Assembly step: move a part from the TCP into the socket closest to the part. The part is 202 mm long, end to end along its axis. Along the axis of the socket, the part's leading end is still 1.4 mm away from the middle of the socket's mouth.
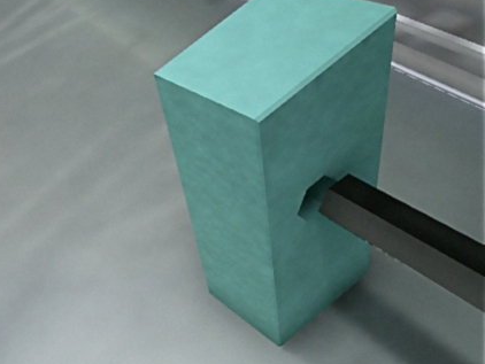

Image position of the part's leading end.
[337, 196]

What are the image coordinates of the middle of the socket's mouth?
[317, 197]

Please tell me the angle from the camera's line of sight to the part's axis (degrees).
63 degrees

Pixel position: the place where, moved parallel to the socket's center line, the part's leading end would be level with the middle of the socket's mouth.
[331, 193]

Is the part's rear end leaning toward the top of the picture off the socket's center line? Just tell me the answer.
No

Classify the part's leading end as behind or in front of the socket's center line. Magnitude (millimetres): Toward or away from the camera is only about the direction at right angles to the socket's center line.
Behind, 3.4 mm

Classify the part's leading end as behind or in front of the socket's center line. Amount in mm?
Behind, 3.4 mm

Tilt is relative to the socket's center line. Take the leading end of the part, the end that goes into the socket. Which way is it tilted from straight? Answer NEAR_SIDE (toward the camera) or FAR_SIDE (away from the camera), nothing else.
FAR_SIDE

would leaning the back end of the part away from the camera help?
yes
